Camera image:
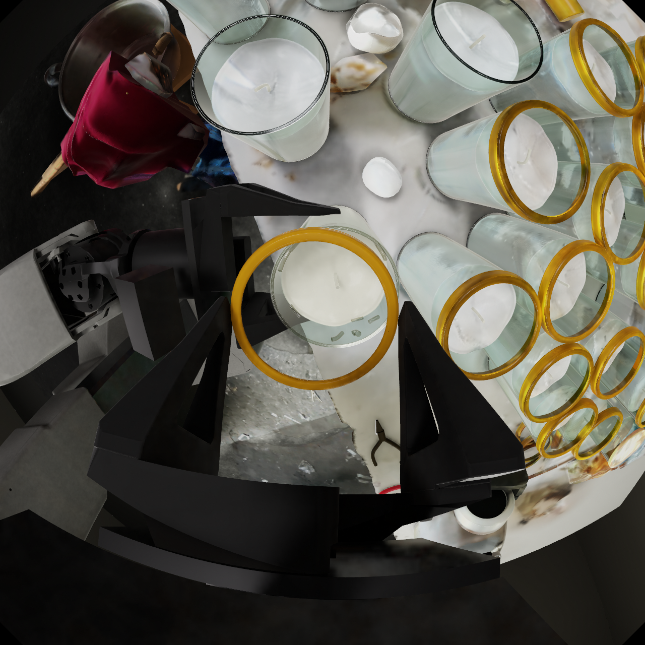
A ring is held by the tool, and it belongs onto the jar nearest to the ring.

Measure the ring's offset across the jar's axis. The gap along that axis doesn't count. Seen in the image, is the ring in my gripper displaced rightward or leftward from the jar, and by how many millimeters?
Leftward, 9.1 mm

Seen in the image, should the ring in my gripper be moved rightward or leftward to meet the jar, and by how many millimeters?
Rightward, 9.1 mm

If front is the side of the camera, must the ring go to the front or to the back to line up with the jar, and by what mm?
To the front, 1.6 mm.

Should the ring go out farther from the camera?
No

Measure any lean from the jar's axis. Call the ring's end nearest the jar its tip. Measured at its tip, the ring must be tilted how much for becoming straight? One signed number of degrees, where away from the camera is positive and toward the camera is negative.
-7°

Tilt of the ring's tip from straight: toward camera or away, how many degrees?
Away, 7°

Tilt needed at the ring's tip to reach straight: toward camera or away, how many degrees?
Toward, 7°
